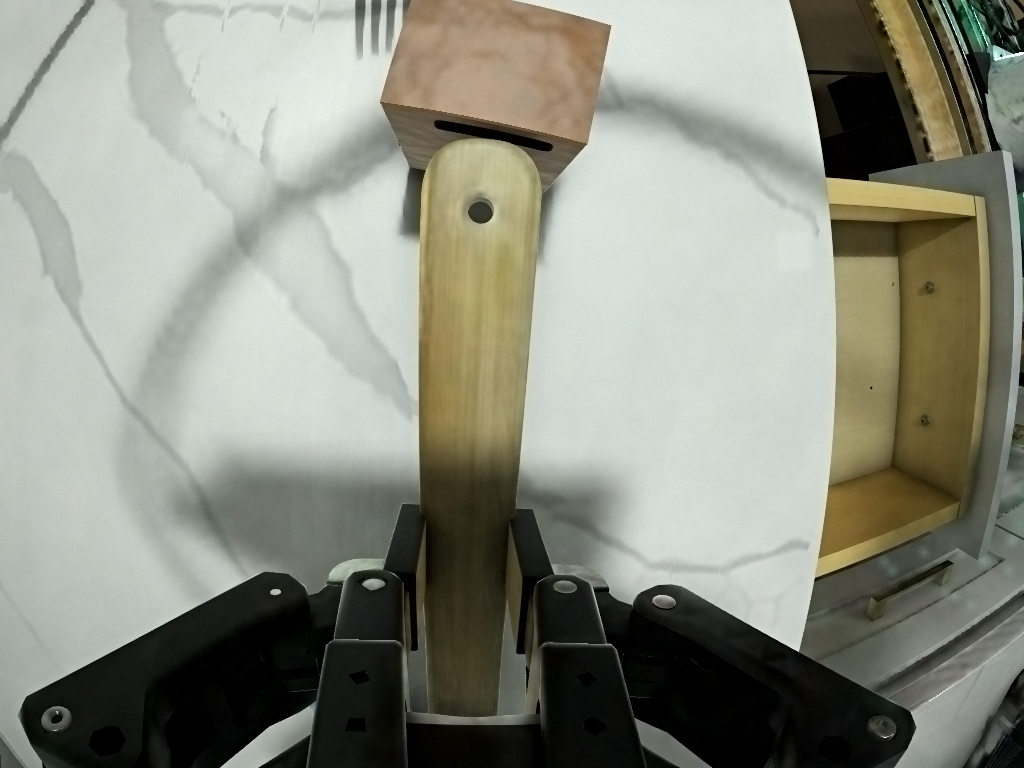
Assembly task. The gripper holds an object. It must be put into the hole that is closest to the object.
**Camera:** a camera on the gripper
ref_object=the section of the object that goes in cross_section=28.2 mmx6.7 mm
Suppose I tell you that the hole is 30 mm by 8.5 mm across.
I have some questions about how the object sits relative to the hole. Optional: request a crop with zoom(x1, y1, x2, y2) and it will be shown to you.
zoom(130, 40, 700, 610)
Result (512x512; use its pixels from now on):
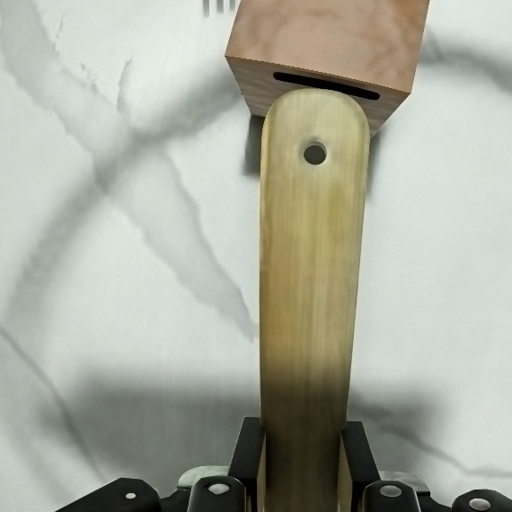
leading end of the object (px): (318, 89)
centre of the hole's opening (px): (326, 85)
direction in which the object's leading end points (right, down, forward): [0.06, -0.98, -0.20]
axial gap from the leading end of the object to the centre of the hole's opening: 2.9 mm
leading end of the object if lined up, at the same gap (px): (324, 94)
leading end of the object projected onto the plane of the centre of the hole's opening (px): (321, 80)
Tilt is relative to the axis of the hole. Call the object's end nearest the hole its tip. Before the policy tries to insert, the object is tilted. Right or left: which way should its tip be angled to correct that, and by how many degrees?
Right, 8 degrees
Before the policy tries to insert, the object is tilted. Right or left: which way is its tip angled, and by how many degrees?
Left, 8 degrees
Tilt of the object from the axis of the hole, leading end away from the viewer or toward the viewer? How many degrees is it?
1° toward
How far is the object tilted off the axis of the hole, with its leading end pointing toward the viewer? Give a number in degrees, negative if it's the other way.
+1
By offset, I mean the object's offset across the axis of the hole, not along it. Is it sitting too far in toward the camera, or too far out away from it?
Too far in toward the camera
